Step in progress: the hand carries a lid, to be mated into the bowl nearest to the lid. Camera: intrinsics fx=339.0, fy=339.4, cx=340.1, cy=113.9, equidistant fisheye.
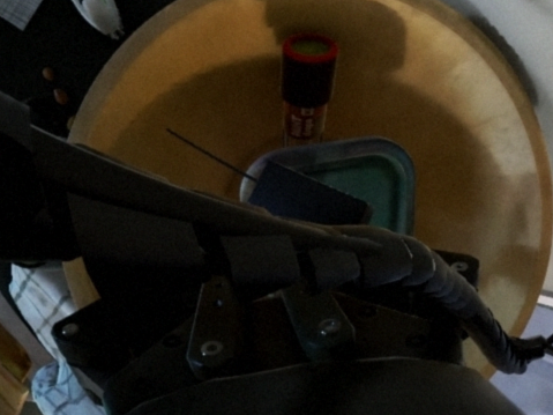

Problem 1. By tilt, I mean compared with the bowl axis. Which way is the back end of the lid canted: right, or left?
It's canted right.
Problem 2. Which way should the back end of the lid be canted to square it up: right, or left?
It should be canted left.
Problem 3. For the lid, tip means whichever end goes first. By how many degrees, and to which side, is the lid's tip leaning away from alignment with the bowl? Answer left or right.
4 degrees, left
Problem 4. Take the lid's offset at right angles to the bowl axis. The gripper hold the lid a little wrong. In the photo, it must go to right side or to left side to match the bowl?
Right side
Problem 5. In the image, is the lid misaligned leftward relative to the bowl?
Yes
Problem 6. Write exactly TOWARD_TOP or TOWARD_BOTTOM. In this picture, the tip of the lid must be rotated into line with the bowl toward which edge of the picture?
TOWARD_BOTTOM
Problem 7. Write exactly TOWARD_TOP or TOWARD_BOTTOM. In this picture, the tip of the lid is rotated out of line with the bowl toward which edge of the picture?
TOWARD_TOP
